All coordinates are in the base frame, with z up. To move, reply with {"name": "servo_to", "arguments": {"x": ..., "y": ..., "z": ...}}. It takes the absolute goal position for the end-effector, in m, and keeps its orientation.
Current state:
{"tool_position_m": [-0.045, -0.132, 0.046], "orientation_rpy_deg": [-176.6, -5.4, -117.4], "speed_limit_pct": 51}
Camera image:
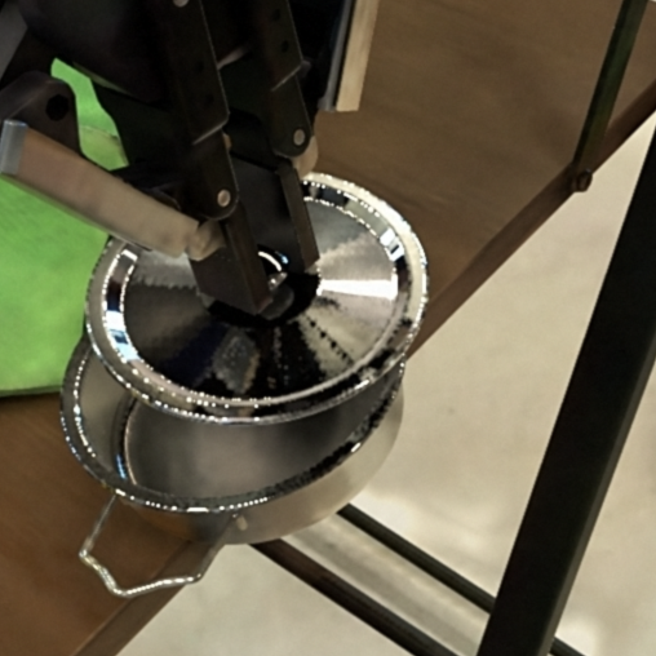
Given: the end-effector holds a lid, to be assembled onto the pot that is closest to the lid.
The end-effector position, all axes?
[-0.045, -0.132, 0.046]

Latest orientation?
[-176.6, -5.4, -117.4]
